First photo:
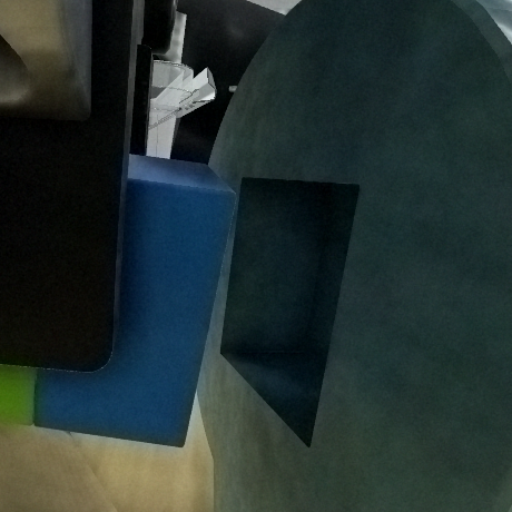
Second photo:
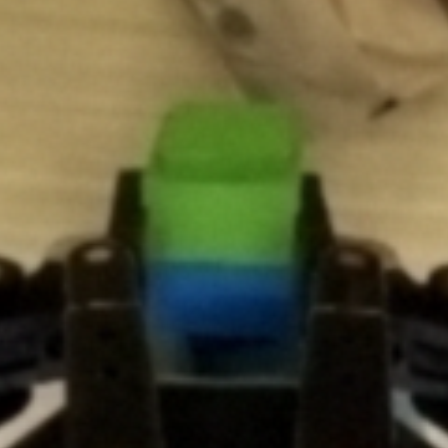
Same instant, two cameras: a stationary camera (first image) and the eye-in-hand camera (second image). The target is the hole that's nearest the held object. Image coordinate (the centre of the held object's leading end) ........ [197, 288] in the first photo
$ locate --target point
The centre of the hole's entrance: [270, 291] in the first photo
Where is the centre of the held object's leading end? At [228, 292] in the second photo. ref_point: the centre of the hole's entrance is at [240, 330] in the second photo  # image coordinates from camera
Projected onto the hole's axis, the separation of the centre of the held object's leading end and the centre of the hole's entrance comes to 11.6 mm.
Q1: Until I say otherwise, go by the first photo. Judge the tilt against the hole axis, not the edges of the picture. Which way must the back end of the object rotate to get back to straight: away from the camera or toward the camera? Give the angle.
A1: Toward the camera, 11°
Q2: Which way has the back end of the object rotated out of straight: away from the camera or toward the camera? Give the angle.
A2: Away from the camera, 11°
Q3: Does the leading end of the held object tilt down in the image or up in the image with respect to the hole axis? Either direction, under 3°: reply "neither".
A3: Down
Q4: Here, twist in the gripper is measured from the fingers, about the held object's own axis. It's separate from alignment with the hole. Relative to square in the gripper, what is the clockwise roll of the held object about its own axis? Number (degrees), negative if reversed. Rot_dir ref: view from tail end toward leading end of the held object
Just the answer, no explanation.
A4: 6
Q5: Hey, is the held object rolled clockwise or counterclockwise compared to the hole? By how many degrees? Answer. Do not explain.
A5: 7° clockwise
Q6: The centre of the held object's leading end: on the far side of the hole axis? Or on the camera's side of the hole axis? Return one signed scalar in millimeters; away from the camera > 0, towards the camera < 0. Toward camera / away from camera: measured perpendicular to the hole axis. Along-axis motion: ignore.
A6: -0.6
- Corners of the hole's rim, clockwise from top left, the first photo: [241, 176], [360, 183], [309, 449], [219, 352]
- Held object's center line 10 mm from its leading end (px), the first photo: [128, 278]
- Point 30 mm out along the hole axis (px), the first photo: [67, 287]
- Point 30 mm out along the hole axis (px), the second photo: [212, 224]
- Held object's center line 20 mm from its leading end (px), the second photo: [227, 220]
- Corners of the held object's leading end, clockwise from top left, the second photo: [171, 251], [297, 257], [294, 339], [150, 332]
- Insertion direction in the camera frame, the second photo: [0.22, 0.88, 0.43]
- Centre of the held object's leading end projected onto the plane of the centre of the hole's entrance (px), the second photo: [238, 332]
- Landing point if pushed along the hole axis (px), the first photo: [272, 289]
